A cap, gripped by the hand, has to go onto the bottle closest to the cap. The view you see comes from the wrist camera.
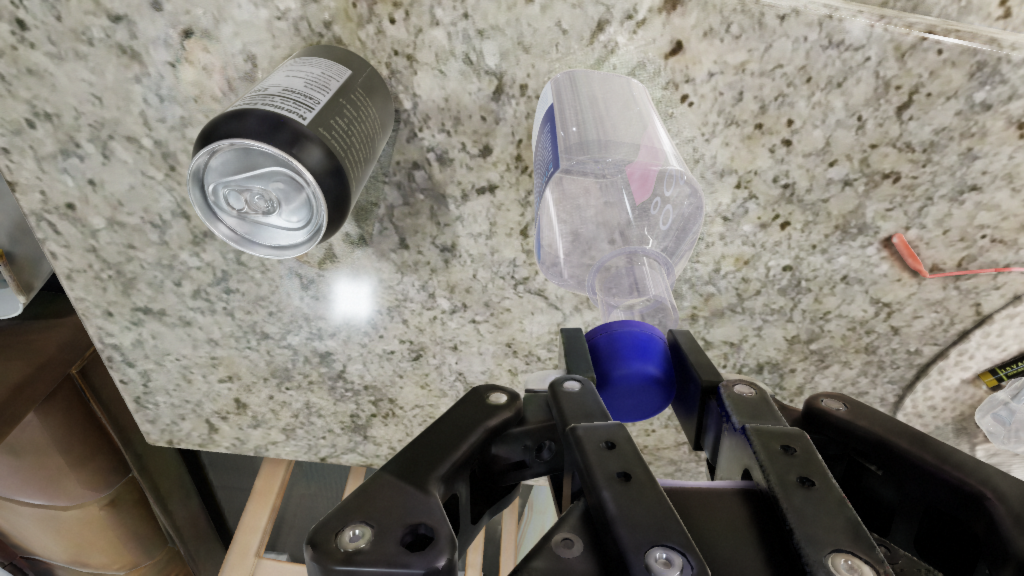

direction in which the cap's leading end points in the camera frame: [0.02, -0.69, 0.73]
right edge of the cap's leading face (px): [667, 342]
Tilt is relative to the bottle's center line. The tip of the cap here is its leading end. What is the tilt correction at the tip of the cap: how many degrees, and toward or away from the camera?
4° away from the camera
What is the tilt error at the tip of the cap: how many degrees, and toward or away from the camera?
4° toward the camera
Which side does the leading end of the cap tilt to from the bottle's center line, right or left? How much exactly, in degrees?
1° right
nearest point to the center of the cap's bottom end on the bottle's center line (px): [643, 333]
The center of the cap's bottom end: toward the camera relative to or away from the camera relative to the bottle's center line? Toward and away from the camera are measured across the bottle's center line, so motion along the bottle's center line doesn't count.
away
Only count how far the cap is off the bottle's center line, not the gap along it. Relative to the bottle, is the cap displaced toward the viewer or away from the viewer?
Away from the viewer
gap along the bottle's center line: 5.2 mm
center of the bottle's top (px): [640, 322]
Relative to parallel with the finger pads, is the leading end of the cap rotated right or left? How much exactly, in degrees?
0°
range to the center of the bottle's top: 17.5 cm
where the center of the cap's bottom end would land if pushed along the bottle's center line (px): [618, 339]
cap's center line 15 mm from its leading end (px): [627, 387]
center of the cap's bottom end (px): [620, 350]
